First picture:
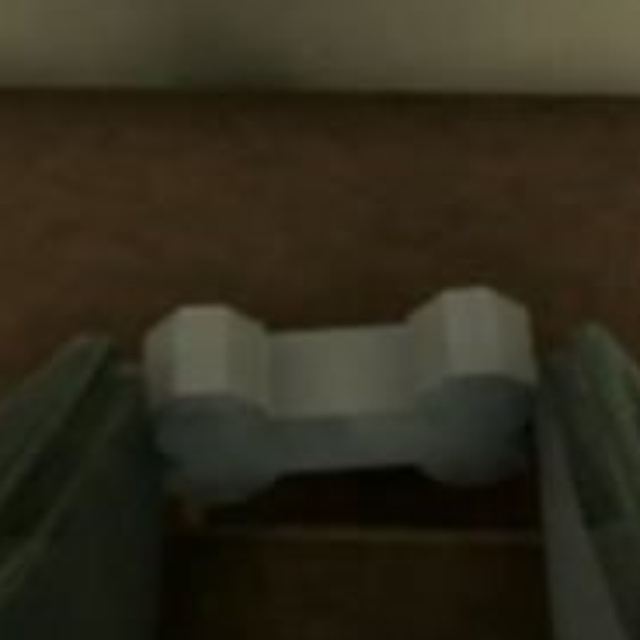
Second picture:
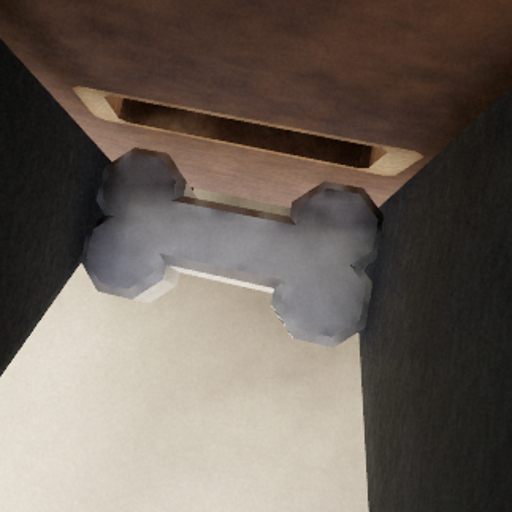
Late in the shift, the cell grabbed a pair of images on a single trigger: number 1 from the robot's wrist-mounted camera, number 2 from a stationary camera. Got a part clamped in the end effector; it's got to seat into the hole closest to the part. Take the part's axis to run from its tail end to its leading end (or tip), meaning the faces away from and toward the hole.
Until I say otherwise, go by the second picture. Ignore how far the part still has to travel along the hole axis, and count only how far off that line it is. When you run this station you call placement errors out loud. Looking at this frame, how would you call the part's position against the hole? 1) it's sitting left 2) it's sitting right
2
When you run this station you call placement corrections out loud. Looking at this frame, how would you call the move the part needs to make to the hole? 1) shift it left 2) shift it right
1
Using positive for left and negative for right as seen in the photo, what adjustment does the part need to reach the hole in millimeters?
+1.7 mm
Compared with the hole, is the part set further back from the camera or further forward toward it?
Further forward
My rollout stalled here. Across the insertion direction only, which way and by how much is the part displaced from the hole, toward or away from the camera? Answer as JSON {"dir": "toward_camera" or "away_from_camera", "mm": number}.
{"dir": "toward_camera", "mm": 0.8}
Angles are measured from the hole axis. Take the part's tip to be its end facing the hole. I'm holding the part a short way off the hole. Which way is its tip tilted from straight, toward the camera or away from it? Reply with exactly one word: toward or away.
away
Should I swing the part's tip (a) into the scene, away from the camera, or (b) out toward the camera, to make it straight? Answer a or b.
b
